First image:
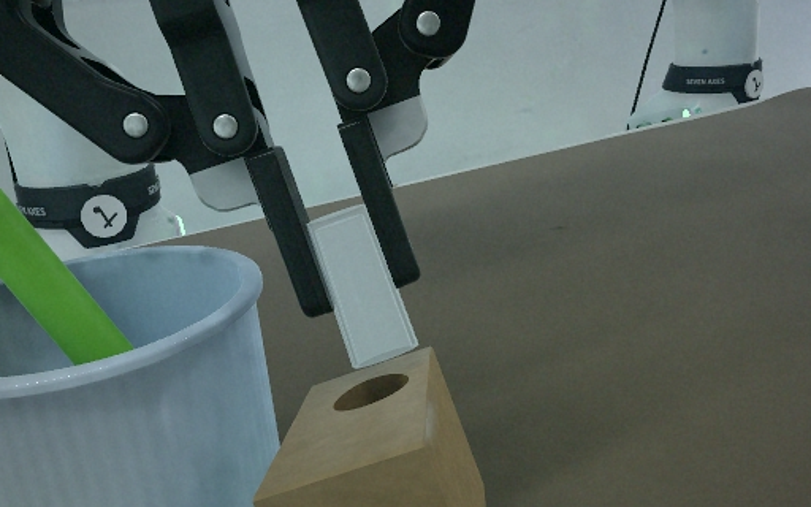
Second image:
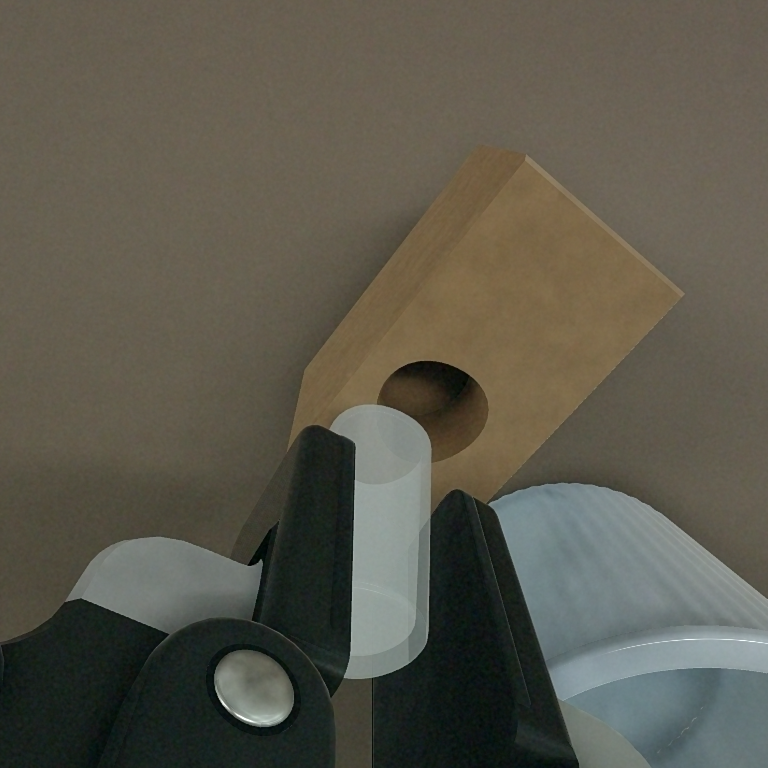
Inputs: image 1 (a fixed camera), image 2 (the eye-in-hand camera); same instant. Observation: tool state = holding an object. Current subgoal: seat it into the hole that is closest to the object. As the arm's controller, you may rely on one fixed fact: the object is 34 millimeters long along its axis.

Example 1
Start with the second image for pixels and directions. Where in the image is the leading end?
(377, 448)
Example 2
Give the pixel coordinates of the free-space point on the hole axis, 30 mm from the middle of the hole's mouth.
(457, 526)
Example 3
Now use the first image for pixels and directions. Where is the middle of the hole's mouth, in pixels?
(370, 391)
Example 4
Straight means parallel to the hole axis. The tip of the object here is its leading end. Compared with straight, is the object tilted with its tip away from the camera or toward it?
It's tilted with its tip toward the camera.
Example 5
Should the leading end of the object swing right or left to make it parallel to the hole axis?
right
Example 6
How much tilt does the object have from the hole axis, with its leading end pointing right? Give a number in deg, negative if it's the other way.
-2
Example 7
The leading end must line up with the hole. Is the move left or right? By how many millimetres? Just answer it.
6 mm left
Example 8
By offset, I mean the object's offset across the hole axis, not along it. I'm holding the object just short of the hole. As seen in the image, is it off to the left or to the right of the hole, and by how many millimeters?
To the right, 6 mm
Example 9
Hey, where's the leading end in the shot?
(385, 355)
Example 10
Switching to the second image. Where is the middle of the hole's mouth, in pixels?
(430, 413)
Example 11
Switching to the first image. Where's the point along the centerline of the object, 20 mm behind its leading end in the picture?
(356, 273)
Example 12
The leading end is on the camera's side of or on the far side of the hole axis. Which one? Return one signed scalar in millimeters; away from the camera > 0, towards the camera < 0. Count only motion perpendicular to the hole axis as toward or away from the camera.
7
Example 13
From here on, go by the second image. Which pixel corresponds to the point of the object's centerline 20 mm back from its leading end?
(367, 540)
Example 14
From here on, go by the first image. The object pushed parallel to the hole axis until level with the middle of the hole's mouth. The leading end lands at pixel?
(392, 372)
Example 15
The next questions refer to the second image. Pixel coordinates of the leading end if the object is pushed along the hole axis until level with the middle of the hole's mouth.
(376, 435)
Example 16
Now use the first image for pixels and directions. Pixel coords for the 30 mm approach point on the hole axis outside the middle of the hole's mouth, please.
(321, 264)
